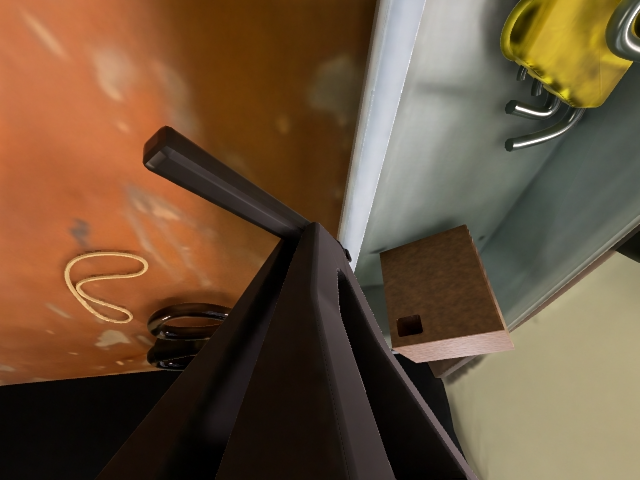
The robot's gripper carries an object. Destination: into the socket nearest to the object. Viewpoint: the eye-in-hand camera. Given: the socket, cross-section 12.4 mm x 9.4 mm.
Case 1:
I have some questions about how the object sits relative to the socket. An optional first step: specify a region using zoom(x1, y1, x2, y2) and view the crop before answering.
zoom(260, 200, 460, 400)
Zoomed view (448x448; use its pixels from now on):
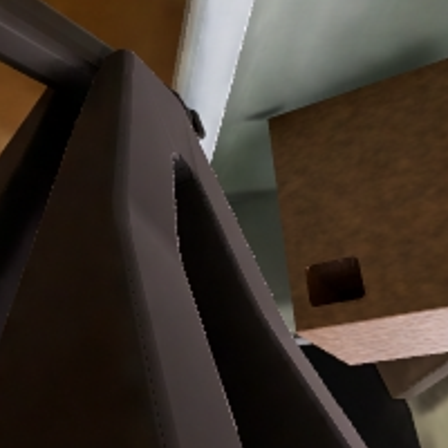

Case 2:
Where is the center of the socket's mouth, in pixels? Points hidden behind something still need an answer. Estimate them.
(333, 281)

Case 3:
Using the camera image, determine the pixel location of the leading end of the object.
(171, 132)

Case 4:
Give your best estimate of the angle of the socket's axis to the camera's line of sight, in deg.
25.5°

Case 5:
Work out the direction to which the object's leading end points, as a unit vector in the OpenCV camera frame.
[0.51, 0.31, 0.80]

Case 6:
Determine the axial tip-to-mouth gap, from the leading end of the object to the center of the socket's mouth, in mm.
66.1 mm

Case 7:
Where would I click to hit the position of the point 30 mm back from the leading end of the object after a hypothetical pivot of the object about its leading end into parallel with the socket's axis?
(46, 28)

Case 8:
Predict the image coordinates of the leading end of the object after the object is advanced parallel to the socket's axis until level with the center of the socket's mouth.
(328, 262)

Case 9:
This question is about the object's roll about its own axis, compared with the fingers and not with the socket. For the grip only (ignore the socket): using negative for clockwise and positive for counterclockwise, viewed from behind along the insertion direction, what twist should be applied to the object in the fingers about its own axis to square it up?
-7.3°

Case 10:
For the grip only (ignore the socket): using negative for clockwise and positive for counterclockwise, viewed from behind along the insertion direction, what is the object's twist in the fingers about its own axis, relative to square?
7.3°

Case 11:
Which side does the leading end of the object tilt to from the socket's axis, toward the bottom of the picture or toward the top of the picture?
Up

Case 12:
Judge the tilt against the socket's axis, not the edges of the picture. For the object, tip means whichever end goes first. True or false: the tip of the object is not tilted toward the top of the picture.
False

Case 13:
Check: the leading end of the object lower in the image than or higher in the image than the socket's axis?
Higher

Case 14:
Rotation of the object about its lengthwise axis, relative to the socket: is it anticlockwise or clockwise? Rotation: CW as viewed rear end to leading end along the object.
Anticlockwise

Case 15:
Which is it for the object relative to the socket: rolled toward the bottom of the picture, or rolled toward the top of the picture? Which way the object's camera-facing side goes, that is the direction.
Up

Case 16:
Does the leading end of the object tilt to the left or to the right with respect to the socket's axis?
Left

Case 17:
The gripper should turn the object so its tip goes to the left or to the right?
So the tip goes to the right.
